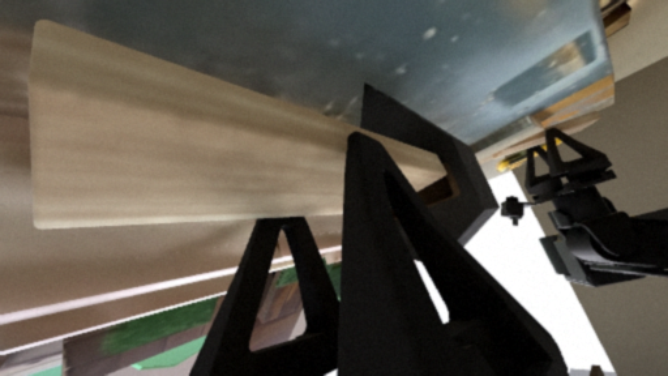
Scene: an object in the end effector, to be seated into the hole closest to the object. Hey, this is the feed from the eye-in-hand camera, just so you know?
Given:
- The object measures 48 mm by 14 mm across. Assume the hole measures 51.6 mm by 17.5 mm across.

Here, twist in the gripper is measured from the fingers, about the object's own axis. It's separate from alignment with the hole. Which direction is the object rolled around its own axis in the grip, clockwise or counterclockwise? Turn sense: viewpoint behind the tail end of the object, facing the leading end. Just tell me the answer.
counterclockwise
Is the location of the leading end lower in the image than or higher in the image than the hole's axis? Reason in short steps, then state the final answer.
Leading end at (407, 185), hole at (407, 197)
Gap along the axis ≈ 2.9 mm
Pushed straight in, it lands at (409, 185)
Its miss has a component of 12.1 px toward the top of the picture
Scale that way ≈ 1.63 px/mm
Offset = 12.1 / 1.63 = 7.4 mm
=> higher
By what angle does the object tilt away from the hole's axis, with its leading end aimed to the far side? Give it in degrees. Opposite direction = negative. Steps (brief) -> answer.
If it were straight, the object would be seen about 27° from end-on
It's seen about 27° from end-on
Its tail end leans 27 - 27 = 0°
=> 0
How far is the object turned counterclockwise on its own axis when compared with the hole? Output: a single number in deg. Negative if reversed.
6
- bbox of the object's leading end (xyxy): [373, 153, 448, 213]
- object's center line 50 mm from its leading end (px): (355, 180)
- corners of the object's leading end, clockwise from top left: (373, 194), (436, 153), (448, 174), (381, 213)
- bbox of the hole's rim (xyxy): [370, 166, 454, 224]
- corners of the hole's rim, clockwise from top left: (370, 199), (441, 166), (454, 195), (379, 224)
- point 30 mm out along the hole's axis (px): (381, 197)
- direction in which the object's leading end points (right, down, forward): [0.68, 0.04, 0.73]
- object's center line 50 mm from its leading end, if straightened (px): (356, 181)
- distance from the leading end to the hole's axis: 7.5 mm
